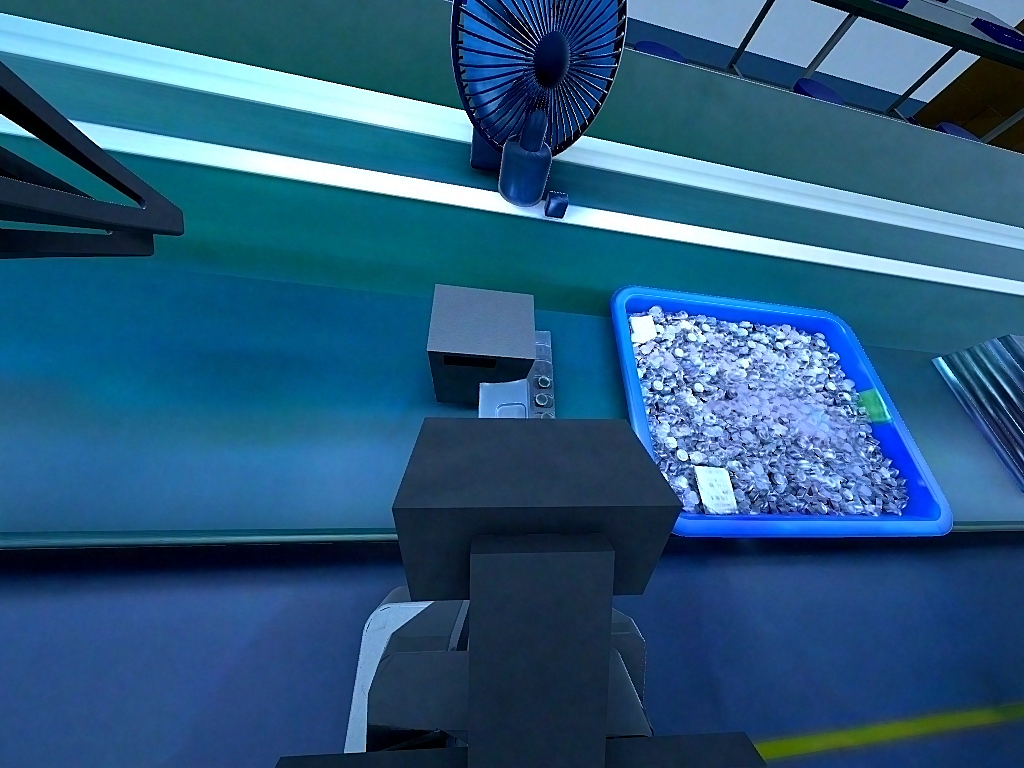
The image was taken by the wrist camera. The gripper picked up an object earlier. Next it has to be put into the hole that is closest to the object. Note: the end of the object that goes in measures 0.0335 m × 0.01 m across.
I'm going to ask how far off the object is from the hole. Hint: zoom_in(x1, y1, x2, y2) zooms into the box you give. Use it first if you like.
zoom_in(380, 300, 590, 510)
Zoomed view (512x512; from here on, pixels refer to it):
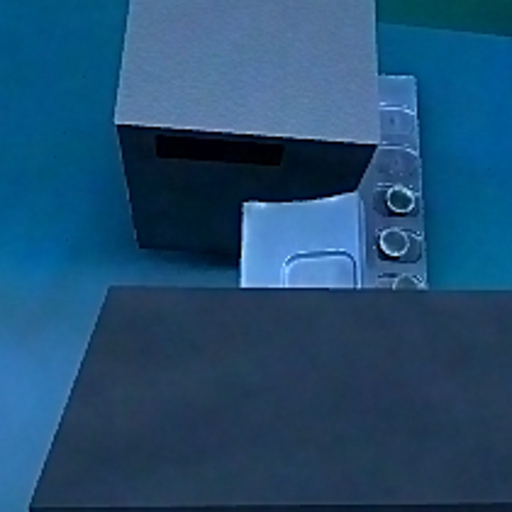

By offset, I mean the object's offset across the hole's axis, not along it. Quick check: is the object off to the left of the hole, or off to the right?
It's off to the right.

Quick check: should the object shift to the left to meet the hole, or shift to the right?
It should shift to the left.

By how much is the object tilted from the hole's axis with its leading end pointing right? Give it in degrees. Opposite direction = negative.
-1

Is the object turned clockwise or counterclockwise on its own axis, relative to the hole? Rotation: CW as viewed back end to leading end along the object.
counterclockwise

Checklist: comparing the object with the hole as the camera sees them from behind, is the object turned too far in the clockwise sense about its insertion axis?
No

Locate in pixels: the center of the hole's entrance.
(219, 151)

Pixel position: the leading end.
(303, 203)

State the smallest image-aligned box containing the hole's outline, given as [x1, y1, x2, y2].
[154, 134, 285, 166]

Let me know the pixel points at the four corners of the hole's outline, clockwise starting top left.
(154, 134), (285, 144), (280, 166), (156, 157)

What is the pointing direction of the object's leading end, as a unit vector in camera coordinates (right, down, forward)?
[-0.01, -0.92, 0.40]

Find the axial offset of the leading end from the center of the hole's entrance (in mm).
16.5 mm

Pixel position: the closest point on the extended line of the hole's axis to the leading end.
(216, 202)

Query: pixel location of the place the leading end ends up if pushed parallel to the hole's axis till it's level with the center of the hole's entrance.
(304, 152)
